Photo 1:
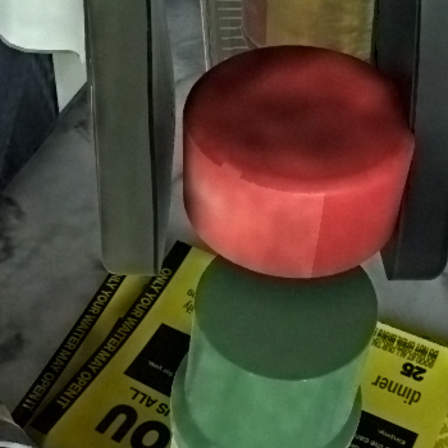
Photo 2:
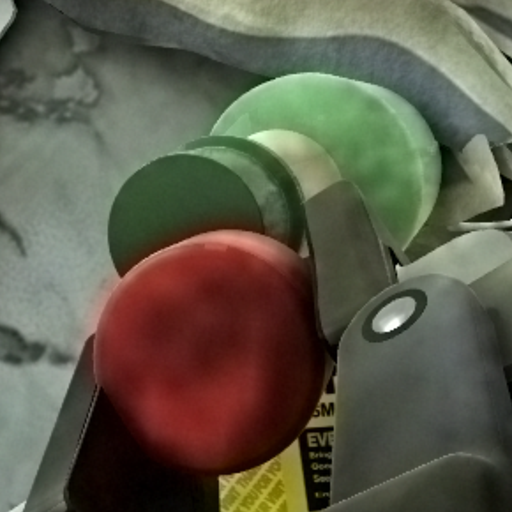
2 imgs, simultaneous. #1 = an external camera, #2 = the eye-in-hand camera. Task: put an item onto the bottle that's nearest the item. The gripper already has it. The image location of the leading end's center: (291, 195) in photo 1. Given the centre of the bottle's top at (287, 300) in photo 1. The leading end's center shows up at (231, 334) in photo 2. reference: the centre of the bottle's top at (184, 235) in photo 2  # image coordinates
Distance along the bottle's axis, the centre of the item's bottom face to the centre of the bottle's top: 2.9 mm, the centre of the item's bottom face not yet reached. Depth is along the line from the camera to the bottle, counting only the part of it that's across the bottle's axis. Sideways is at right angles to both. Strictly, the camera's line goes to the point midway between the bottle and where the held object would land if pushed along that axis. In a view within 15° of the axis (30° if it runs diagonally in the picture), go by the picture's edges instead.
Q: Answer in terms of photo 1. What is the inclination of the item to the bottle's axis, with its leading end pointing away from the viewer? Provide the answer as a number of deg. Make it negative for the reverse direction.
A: 0
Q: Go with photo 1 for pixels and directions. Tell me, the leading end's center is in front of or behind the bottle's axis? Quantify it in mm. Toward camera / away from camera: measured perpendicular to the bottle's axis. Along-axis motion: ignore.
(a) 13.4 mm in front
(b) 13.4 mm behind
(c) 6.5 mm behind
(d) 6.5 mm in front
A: b
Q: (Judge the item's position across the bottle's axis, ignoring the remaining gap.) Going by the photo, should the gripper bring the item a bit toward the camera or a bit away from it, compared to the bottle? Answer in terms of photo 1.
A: A bit toward the camera, 13.4 mm.
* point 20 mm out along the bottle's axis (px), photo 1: (308, 161)
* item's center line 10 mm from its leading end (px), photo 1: (298, 129)
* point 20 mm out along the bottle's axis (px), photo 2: (131, 259)
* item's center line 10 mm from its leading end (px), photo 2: (211, 355)
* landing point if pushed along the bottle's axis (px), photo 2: (236, 329)
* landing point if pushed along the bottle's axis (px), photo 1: (289, 213)
